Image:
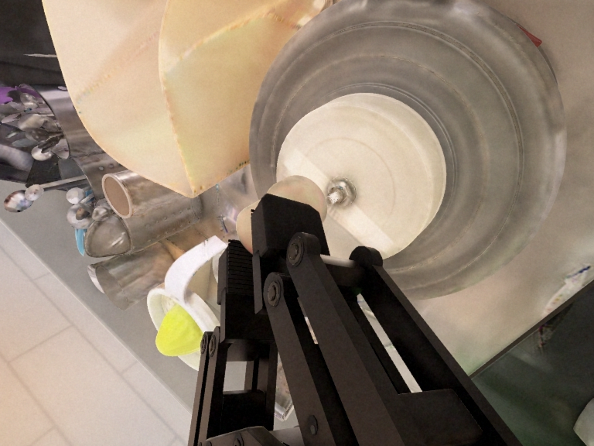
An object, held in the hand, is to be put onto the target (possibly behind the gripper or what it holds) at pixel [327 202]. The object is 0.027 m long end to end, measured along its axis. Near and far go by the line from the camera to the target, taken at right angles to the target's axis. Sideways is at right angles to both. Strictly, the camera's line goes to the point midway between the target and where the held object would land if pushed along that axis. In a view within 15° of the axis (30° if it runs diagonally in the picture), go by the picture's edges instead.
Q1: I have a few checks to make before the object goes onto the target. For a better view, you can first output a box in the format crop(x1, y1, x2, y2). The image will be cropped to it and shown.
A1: crop(250, 110, 380, 240)
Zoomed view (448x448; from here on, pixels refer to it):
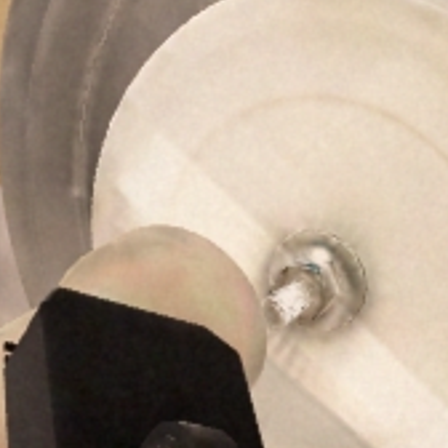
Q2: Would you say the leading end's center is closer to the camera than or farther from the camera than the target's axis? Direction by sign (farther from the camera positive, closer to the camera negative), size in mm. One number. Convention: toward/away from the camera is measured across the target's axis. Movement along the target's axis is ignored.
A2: -9.3
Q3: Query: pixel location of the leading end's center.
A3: (176,322)
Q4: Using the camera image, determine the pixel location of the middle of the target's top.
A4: (268,317)
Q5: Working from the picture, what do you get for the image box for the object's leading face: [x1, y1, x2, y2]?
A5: [91, 222, 269, 414]
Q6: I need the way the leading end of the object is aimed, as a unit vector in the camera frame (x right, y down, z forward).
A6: [0.50, -0.41, 0.76]
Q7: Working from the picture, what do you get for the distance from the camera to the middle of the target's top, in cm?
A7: 13.6 cm
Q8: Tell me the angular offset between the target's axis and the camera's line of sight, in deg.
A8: 34°
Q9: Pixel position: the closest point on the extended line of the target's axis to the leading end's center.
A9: (153,403)
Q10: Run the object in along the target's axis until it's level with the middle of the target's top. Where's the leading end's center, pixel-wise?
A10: (292,246)
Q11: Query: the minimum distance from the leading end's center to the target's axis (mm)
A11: 11.0 mm
